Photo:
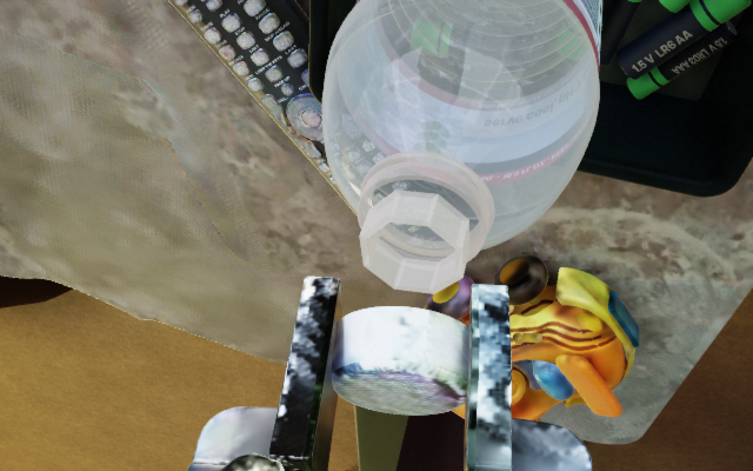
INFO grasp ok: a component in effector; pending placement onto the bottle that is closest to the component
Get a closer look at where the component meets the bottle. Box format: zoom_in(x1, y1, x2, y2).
zoom_in(300, 160, 570, 430)
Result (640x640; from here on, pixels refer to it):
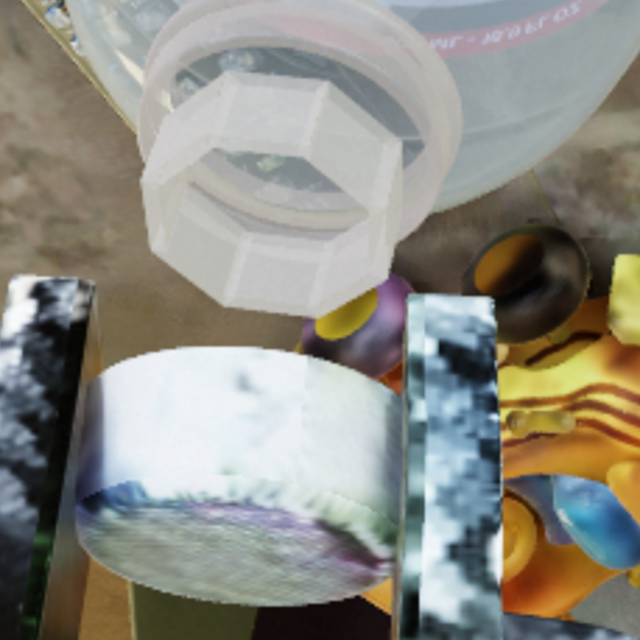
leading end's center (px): (248, 421)
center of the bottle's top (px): (264, 230)
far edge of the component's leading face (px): (223, 483)
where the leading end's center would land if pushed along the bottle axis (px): (285, 288)
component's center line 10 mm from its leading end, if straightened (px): (219, 525)
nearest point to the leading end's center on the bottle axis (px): (225, 363)

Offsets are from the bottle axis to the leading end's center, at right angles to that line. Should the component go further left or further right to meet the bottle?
left

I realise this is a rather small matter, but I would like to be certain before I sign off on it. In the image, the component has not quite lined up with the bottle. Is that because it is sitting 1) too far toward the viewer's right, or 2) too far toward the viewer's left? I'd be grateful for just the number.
1

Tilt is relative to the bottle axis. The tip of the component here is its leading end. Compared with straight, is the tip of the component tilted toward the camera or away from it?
The tip is tilted 12° toward the camera.

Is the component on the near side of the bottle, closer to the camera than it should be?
No
